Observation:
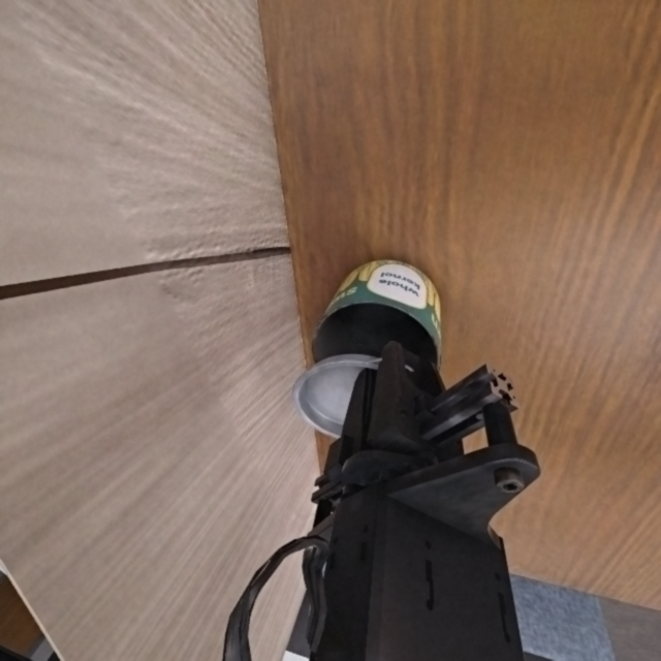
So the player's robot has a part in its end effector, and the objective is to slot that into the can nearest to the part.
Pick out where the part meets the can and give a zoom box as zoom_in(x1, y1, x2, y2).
zoom_in(260, 260, 530, 530)
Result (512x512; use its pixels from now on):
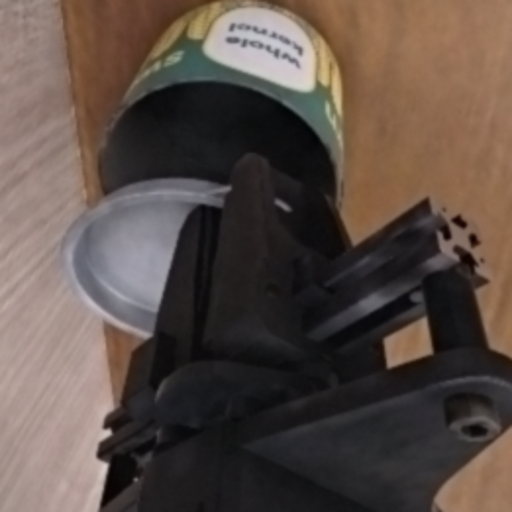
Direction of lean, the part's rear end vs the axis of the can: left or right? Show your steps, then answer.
Leading end at (188, 254)
10 mm back along its center line: (184, 285)
If it were straight, that would be at (180, 280)
The difference has a component of 5.1 px right
At about 3.91 px/mm, that's 5.1 / 3.91 = 1.3 mm
Its rear end leans asin(1.3 / 10) = 7° that way, so its leading end points left
=> right
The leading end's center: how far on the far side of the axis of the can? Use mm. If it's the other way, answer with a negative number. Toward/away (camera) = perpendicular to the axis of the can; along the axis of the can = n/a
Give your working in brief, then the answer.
Leading end at (188, 254), can at (214, 185)
Gap along the axis ≈ 9.1 mm
Pushed straight in, it lands at (194, 232)
Its miss has a component of 51.0 px away from the camera
Scale that way ≈ 2.82 px/mm
Offset = 51.0 / 2.82 = 18.1 mm
=> 18.1
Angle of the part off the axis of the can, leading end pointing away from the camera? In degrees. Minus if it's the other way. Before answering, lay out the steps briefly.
If it were straight, the part would be seen about 44° from end-on
It's seen about 53° from end-on
Its rear end leans 53 - 44 = 9° away from the camera, so its leading end points towards the camera
=> -9
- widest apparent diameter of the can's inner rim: 235 px
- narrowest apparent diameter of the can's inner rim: 185 px
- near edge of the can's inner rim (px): (243, 84)
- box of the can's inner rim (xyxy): [104, 80, 337, 272]
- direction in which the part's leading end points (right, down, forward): [0.16, -0.66, 0.74]
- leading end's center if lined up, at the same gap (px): (208, 206)
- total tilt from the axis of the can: 11°
